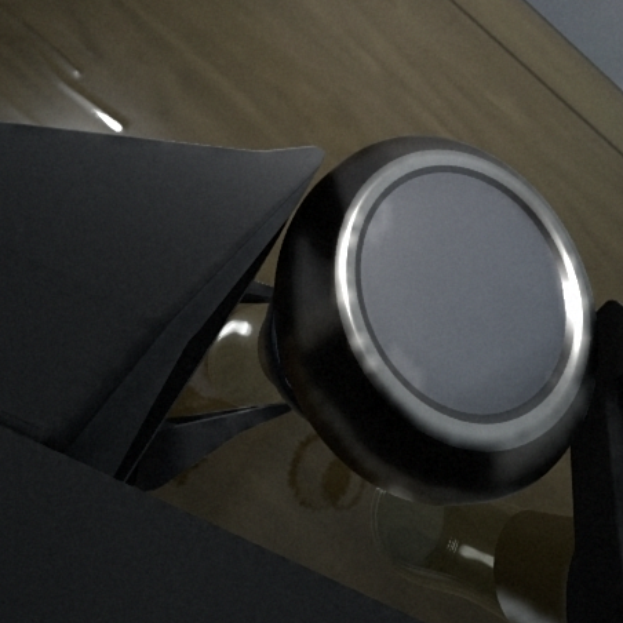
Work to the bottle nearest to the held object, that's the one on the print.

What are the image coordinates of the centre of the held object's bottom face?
x=438, y=293
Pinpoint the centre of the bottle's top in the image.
x=360, y=325
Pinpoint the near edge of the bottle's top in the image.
x=270, y=352
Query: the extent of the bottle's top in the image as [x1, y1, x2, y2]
[271, 236, 438, 432]
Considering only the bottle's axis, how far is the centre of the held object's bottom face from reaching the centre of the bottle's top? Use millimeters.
73.3 mm
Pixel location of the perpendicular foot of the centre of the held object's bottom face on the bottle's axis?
x=490, y=289
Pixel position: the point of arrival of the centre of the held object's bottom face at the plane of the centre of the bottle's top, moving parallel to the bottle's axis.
x=324, y=329
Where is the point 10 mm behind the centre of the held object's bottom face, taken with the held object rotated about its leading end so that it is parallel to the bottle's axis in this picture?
x=466, y=284
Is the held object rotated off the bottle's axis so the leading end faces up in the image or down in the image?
down
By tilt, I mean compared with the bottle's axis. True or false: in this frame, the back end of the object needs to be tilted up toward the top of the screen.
False
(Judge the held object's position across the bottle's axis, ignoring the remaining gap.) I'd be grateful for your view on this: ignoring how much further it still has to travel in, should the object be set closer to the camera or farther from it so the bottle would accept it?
farther
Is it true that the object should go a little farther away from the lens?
Yes
